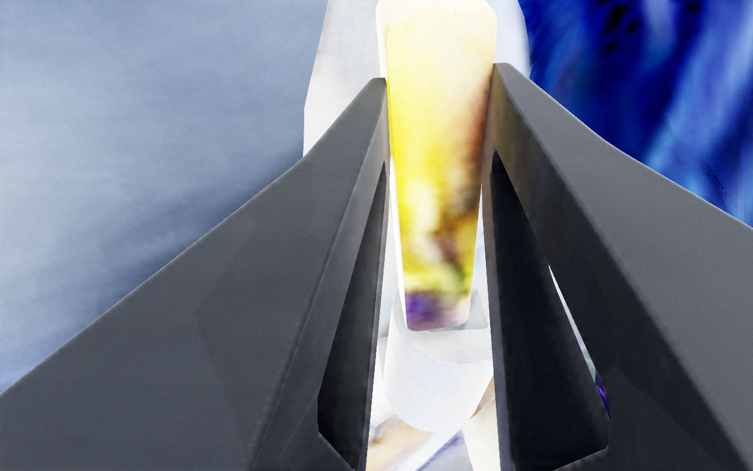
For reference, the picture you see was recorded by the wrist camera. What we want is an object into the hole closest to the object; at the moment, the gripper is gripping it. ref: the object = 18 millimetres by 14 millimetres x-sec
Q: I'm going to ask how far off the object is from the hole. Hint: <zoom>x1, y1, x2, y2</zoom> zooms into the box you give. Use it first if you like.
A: <zoom>240, 151, 560, 471</zoom>
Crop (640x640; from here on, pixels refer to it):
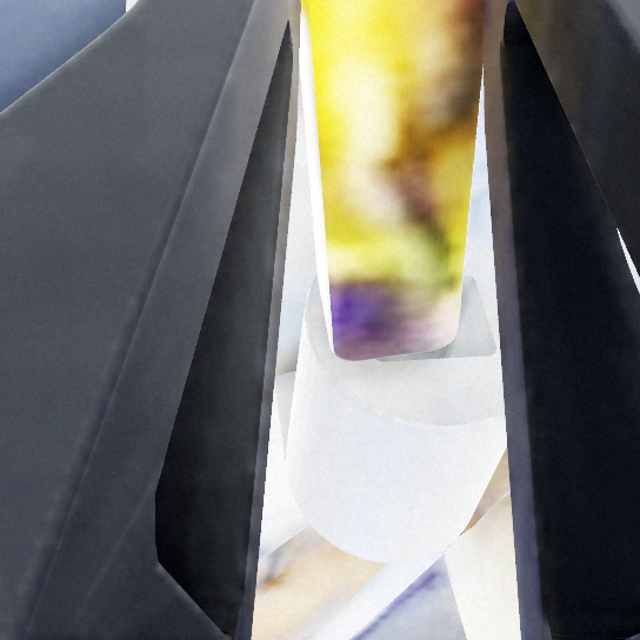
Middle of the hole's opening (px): (426,316)
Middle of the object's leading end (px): (385,319)
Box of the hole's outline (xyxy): [358, 274, 499, 362]
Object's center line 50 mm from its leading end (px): (386,44)
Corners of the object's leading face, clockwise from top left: (324,289), (429,274), (452,351), (338,367)
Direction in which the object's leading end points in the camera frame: [0.09, 0.71, 0.70]
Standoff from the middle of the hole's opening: 10.7 mm
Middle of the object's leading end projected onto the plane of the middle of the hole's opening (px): (376,359)
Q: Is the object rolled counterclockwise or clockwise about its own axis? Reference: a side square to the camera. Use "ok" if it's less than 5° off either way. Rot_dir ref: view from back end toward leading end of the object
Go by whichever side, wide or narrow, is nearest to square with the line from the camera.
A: Counterclockwise
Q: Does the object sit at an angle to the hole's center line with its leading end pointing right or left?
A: Right
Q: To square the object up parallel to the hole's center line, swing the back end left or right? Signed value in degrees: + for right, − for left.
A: +8
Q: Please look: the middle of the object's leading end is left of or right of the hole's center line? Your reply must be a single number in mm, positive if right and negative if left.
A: -5.8
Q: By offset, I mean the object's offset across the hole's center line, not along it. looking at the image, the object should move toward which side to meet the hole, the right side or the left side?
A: the right side
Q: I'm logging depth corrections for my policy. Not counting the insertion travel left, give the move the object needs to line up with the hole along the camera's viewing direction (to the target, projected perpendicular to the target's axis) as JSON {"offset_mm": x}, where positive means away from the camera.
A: {"offset_mm": 10.6}
